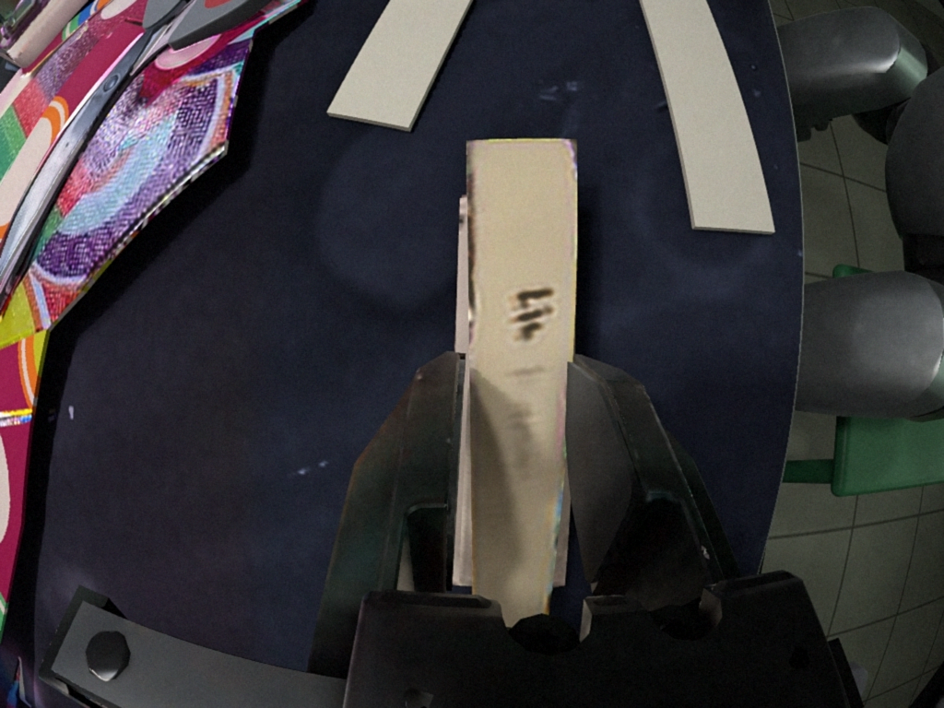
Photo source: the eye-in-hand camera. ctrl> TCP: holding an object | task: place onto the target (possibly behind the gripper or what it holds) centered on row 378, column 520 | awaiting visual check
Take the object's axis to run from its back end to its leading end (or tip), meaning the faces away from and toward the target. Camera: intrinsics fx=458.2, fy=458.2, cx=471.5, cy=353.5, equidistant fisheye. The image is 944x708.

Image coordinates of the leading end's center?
(517, 380)
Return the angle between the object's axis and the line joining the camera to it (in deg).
7.1
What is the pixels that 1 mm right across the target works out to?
3.8
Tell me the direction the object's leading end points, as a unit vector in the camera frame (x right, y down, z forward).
[-0.01, 0.11, 0.99]
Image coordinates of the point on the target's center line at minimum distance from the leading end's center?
(524, 374)
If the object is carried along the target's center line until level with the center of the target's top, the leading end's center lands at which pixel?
(514, 382)
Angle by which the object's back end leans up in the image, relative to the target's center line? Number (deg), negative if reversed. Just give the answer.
0.7
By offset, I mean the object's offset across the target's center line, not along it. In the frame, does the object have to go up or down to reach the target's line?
It has to go up in the frame.
